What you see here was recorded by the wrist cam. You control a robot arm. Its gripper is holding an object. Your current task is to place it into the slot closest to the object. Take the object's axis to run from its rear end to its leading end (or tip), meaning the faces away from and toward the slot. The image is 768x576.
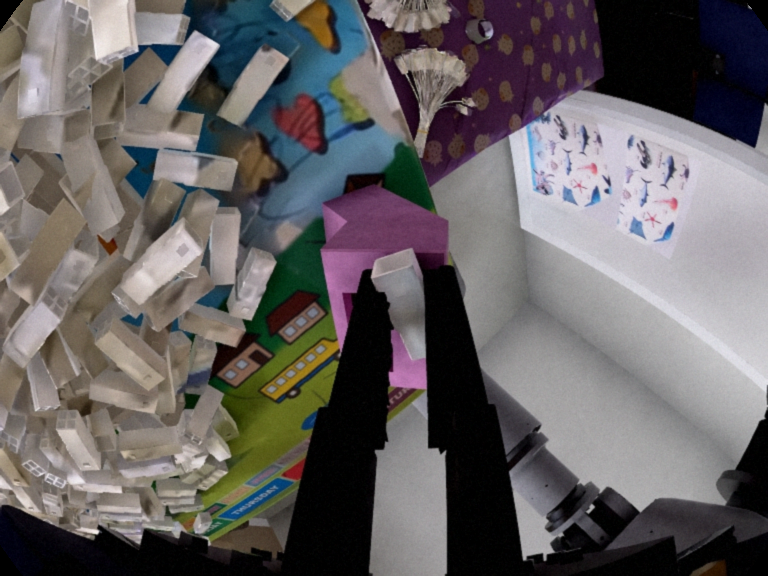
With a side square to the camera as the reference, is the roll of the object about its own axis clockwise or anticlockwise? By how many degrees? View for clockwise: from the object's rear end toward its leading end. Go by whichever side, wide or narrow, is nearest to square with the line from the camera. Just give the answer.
Anticlockwise, 19°
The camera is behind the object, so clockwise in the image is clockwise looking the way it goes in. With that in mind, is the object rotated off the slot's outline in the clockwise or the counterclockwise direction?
It's rotated off in the counterclockwise direction.
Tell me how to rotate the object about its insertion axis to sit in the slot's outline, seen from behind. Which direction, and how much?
Clockwise, 17 degrees
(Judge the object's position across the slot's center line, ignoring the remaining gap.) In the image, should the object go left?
Yes
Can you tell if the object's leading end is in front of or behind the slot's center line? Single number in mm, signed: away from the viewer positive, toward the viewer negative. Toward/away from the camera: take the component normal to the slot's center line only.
-20.5
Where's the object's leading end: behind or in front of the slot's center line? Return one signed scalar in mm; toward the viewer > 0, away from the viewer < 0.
20.5
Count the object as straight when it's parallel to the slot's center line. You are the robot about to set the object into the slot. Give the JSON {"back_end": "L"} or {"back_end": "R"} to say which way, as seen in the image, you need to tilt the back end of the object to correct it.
{"back_end": "L"}
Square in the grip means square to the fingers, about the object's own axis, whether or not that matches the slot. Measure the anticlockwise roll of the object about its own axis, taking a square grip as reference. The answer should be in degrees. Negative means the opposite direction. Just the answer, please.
16
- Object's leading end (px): [411, 297]
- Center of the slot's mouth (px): [370, 335]
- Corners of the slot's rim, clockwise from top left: [342, 292], [388, 294], [395, 372], [355, 368]
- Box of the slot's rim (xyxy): [342, 292, 395, 372]
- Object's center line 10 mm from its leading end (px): [411, 320]
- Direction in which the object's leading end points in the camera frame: [0.07, -0.51, 0.86]
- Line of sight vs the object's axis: 32°
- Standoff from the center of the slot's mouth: 4.0 mm
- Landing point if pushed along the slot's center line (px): [413, 289]
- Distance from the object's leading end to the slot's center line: 21.8 mm
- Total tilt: 8°
